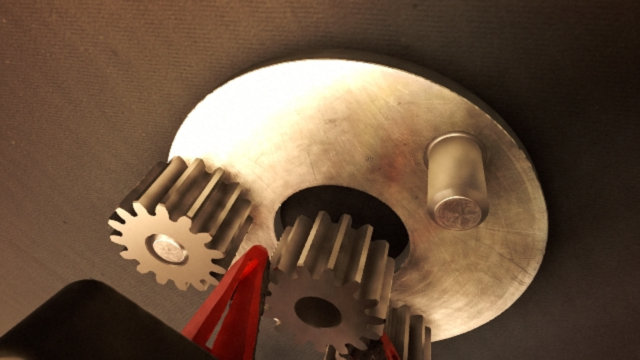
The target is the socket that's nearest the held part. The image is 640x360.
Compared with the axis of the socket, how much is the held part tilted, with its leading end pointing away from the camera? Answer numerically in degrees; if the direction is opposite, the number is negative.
+3
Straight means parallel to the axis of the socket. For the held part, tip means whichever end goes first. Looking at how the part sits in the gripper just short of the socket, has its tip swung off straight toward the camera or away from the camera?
Its tip has swung 3° away from the camera.
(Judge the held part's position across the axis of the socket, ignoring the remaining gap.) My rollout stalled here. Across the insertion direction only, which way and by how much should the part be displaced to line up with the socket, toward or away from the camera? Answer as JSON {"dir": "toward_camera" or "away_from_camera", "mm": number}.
{"dir": "toward_camera", "mm": 3.2}
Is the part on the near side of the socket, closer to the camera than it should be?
No
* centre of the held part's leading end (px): [336, 256]
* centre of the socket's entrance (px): [339, 239]
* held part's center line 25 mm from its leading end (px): [318, 311]
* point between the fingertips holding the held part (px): [325, 289]
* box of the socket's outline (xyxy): [274, 185, 409, 284]
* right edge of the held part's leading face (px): [392, 273]
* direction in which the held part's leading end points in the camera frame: [0.26, -0.55, 0.79]
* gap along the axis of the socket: 5.5 mm
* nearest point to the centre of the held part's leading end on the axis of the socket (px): [336, 250]
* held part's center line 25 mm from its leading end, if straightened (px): [321, 314]
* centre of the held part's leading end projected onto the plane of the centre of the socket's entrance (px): [338, 245]
